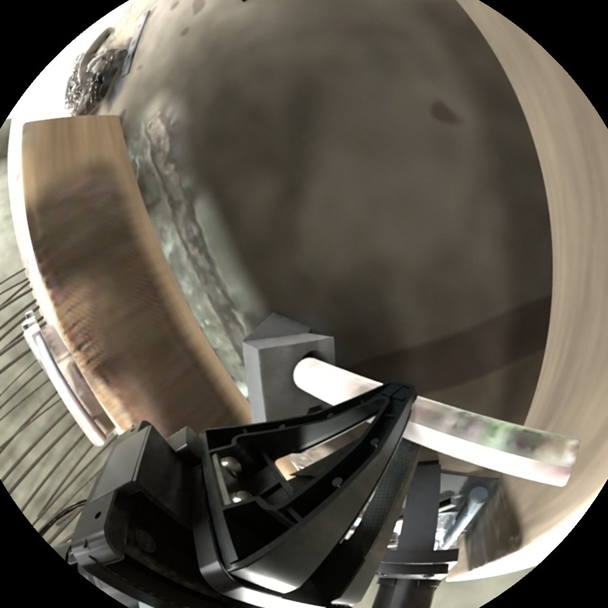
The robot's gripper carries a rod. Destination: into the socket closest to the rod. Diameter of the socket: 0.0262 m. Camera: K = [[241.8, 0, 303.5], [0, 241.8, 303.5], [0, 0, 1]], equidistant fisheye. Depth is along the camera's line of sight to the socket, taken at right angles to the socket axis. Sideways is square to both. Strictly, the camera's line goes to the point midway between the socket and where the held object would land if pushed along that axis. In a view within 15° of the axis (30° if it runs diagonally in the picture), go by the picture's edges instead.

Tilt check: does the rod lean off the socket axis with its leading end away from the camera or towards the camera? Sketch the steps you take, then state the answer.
If it were straight, the rod would be seen about 33° from end-on
It's seen about 28° from end-on
Its back end leans 33 - 28 = 5° towards the camera, so its leading end points away from the camera
Answer: away
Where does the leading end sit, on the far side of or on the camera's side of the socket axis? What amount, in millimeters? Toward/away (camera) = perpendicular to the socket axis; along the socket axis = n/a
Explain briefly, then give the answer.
Leading end at (308, 373), socket at (314, 367)
Gap along the axis ≈ 3.0 mm
Pushed straight in, it lands at (306, 373)
Its miss has a component of 5.2 px towards the camera
Scale that way ≈ 1.15 px/mm
Offset = 5.2 / 1.15 = 4.5 mm
Answer: camera's side, 4.5 mm
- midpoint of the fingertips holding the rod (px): (409, 406)
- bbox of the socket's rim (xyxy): [298, 350, 329, 385]
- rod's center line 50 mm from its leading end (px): (349, 391)
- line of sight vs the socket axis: 34 deg
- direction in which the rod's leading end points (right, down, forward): [-0.41, 0.06, 0.91]
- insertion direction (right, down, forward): [-0.49, 0.03, 0.87]
